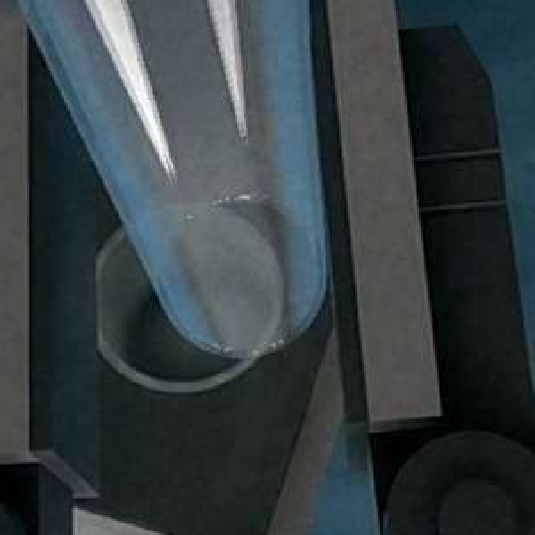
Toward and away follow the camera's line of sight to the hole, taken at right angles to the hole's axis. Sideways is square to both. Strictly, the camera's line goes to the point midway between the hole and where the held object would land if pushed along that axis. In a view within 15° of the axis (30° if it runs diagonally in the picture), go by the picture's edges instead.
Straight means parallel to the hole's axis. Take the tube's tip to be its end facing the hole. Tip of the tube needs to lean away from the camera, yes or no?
No
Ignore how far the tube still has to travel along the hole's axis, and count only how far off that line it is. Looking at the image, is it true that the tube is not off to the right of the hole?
No
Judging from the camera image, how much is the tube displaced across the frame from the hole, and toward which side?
7.2 mm toward the right
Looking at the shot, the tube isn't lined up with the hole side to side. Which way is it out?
Right
